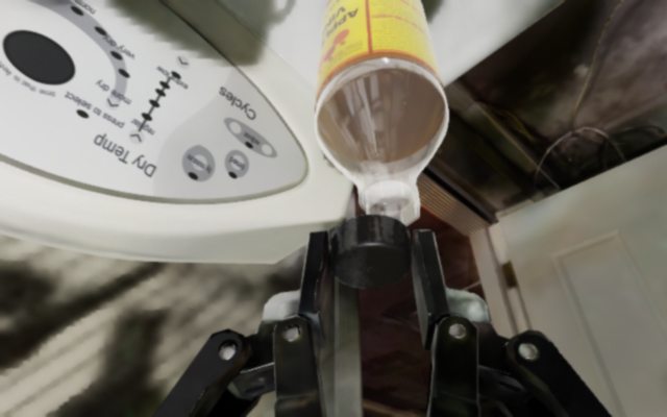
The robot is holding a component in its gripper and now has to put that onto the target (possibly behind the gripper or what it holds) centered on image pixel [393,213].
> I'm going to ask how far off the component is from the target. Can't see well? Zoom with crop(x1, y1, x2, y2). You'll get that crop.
crop(250, 60, 470, 280)
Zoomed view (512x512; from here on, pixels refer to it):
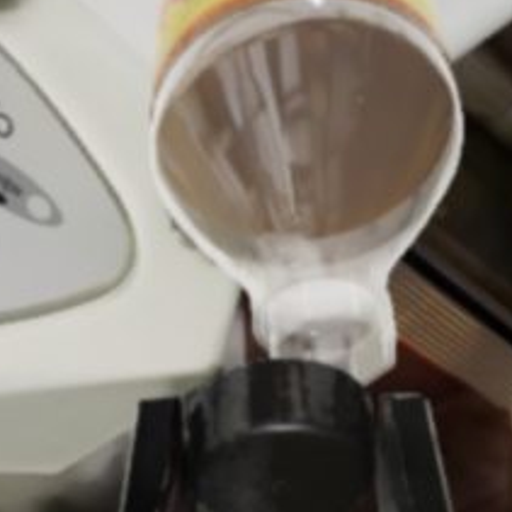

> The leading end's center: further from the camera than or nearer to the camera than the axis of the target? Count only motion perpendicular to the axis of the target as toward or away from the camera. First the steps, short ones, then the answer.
Leading end at [279, 416], target at [332, 355]
Gap along the axis ≈ 23.4 mm
Pushed straight on, it lands at [272, 310]
Its miss has a component of 50.5 px nearer to the camera
Scale that way ≈ 3.61 px/mm
Offset = 50.5 / 3.61 = 14.0 mm
Answer: nearer

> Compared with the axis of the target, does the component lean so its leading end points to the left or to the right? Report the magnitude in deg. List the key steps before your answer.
Leading end at [279, 416]
10 mm back along its center line: [282, 468]
If it were straight, that would be at [282, 468]
The difference has a component of 0.7 px to the left
At about 6.44 px/mm, that's 0.7 / 6.44 = 0.1 mm
Its tail end leans asin(0.1 / 10) = 1° that way, so its leading end points to the right
Answer: right, 1°

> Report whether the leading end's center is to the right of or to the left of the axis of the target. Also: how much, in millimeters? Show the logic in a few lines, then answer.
Leading end at [279, 416], target at [332, 355]
Gap along the axis ≈ 23.4 mm
Pushed straight on, it lands at [272, 310]
Its miss has a component of 55.9 px to the left
Scale that way ≈ 5.52 px/mm
Offset = 55.9 / 5.52 = 10.1 mm
Answer: left, 10.1 mm
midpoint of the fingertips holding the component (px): [281, 427]
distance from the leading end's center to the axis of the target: 17.3 mm
